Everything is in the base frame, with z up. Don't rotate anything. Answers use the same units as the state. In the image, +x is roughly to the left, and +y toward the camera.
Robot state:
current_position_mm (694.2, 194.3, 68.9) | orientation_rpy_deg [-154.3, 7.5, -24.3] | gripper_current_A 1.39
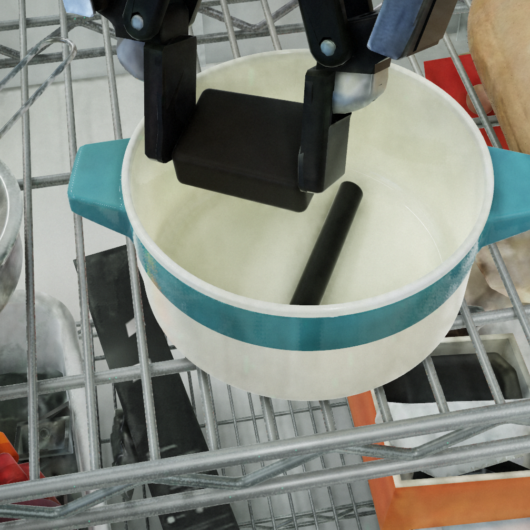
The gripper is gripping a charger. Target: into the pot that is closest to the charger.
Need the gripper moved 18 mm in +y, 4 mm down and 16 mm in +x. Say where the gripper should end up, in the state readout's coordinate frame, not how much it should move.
(710.2, 212.3, 64.9)
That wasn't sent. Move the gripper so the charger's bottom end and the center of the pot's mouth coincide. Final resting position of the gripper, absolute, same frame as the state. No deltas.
(677.1, 190.7, 64.4)
